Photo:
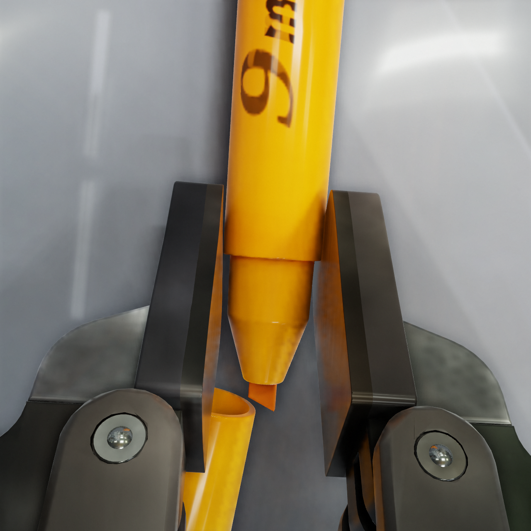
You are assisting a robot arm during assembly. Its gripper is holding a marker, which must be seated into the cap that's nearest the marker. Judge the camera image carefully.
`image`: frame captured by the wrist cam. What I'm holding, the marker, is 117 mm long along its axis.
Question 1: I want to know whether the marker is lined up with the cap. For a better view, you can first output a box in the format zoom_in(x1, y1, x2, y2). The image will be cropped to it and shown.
zoom_in(120, 230, 420, 530)
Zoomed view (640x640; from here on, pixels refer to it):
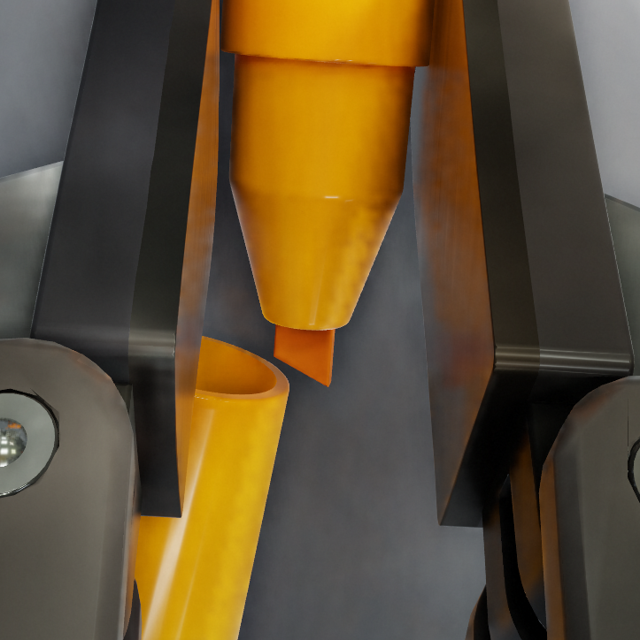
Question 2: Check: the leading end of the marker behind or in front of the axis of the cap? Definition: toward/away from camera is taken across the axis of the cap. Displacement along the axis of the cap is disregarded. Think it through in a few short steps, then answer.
Leading end at (308, 381), cap at (196, 361)
Gap along the axis ≈ 1.5 mm
Pushed straight in, it lands at (304, 399)
Its miss has a component of 9.3 px toward the viewer
Scale that way ≈ 3.79 px/mm
Offset = 9.3 / 3.79 = 2.5 mm
Final answer: in front
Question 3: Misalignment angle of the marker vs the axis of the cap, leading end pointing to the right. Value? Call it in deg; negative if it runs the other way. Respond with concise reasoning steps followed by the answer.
Leading end at (308, 381)
20 mm back along its center line: (326, 134)
If it were straight, that would be at (371, 141)
The difference has a component of 44.8 px to the left
At about 12.59 px/mm, that's 44.8 / 12.59 = 3.6 mm
Its rear end leans asin(3.6 / 20) = 10° that way, so its leading end points to the right
Final answer: 10
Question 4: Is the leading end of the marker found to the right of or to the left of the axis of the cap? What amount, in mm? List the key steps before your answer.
Leading end at (308, 381), cap at (196, 361)
Gap along the axis ≈ 1.5 mm
Pushed straight in, it lands at (304, 399)
Its miss has a component of 113.6 px to the right
Scale that way ≈ 12.28 px/mm
Offset = 113.6 / 12.28 = 9.3 mm
Final answer: right, 9.3 mm
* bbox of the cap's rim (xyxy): [115, 331, 276, 394]
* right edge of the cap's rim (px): (277, 382)
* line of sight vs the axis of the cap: 73°
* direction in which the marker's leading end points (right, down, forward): [-0.07, 1.00, 0.05]
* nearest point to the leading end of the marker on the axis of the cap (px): (200, 344)
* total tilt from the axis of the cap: 10°
